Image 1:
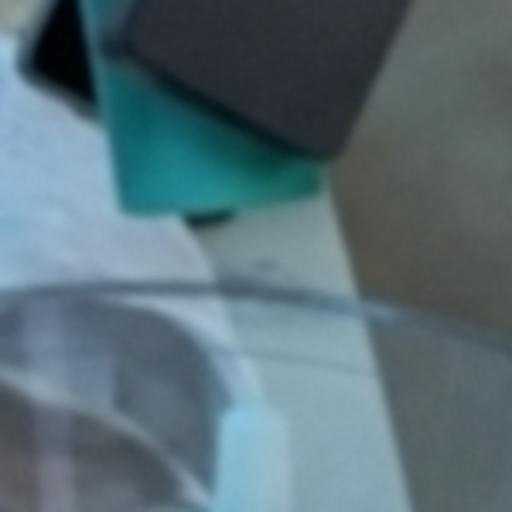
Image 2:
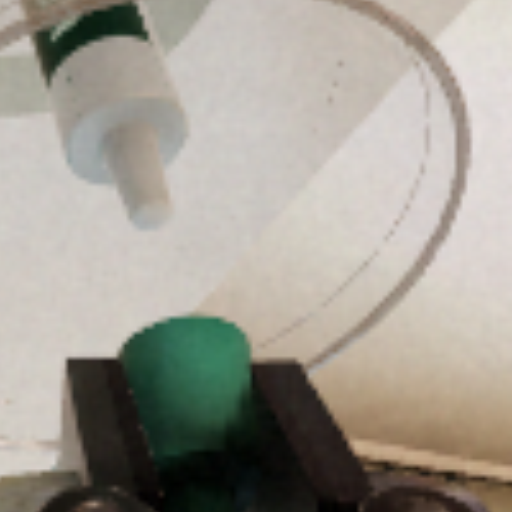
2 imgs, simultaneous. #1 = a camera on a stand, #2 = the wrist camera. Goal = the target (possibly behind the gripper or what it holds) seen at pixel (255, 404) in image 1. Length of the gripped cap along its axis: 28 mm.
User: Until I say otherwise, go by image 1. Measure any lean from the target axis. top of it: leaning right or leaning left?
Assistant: left
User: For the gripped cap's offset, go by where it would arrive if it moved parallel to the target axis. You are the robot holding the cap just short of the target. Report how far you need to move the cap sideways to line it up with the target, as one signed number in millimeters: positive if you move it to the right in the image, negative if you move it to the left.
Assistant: +3.7 mm
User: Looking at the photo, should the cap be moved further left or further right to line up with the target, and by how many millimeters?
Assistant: Further right, 3.7 mm
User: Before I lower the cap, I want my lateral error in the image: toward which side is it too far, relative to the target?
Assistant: The left.
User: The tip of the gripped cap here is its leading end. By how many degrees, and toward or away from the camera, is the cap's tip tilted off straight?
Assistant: 9.7 degrees, toward the camera.
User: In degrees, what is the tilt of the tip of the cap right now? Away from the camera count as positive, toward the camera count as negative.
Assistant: -9.7°
